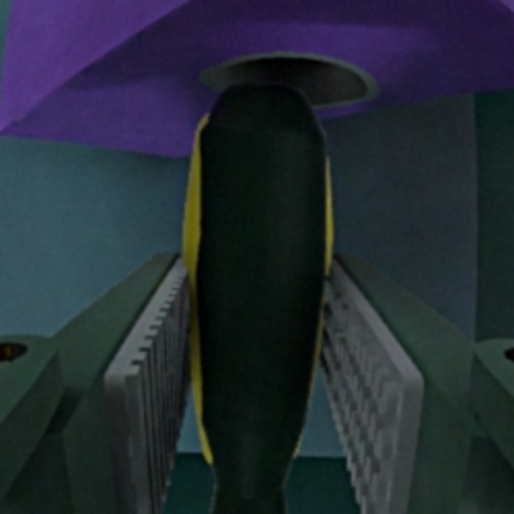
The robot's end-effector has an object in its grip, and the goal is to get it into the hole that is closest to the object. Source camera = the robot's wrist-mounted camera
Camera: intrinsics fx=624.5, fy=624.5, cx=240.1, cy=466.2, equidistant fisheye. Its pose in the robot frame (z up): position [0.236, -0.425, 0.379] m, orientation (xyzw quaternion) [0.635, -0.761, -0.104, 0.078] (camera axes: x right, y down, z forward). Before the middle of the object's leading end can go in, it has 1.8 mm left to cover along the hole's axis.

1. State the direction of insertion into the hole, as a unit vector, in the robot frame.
[0.98, -0.22, 0.00]
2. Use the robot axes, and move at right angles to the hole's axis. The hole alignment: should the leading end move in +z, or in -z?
-z
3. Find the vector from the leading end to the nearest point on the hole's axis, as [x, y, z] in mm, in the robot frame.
[-1.1, -5.0, -4.4]
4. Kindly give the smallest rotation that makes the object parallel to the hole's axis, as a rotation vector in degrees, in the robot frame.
[2, 9, 0]
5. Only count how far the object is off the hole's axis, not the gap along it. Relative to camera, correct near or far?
Far
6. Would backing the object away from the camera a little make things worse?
No
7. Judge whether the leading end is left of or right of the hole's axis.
Left
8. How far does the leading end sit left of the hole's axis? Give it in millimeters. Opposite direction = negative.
4.9
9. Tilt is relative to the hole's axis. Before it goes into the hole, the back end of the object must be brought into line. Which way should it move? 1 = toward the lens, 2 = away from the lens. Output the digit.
1
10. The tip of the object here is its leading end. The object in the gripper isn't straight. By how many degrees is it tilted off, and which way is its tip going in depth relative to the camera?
9°, tip toward the camera
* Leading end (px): x=263, y=82
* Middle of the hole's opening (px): x=291, y=83
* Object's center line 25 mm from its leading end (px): x=258, y=218
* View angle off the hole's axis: 70°
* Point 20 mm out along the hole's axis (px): x=287, y=185
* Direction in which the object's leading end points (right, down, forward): [0.03, -0.91, -0.41]
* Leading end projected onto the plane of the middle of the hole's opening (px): x=263, y=74
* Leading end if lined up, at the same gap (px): x=290, y=92
